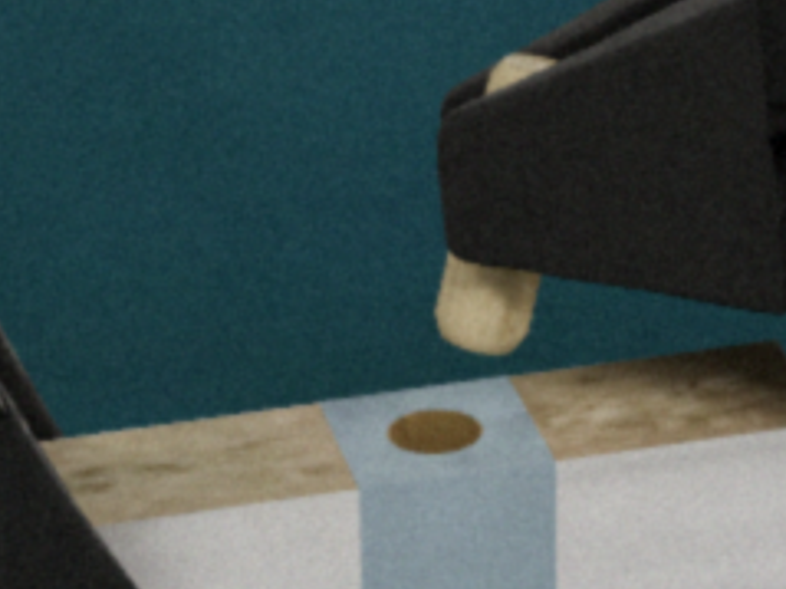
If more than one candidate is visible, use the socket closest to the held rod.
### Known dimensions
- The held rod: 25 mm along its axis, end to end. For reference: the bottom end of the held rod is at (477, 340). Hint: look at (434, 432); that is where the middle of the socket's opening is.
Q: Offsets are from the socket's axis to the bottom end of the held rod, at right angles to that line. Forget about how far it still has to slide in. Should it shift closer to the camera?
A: Yes

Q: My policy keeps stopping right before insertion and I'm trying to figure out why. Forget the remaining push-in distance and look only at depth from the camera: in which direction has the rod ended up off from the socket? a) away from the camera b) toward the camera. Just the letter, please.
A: a

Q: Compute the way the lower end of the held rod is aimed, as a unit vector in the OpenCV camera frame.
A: [-0.20, 0.93, 0.30]

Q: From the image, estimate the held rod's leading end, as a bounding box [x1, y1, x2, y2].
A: [431, 322, 522, 357]

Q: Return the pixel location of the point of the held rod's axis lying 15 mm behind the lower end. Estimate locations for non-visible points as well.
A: (515, 175)

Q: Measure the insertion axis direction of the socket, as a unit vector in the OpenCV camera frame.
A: [0.07, 0.90, 0.43]

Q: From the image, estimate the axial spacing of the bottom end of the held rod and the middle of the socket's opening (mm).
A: 5

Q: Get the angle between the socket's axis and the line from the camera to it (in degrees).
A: 62

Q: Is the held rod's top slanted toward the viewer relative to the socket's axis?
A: no

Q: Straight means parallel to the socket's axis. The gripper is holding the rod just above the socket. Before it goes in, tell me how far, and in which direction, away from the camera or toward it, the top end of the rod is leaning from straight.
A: 8 degrees, away from the camera

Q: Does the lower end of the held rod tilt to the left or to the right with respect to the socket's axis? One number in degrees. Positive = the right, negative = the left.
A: -15

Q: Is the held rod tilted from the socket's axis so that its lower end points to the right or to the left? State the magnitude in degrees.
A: 15° left

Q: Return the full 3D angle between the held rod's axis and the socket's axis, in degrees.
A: 17
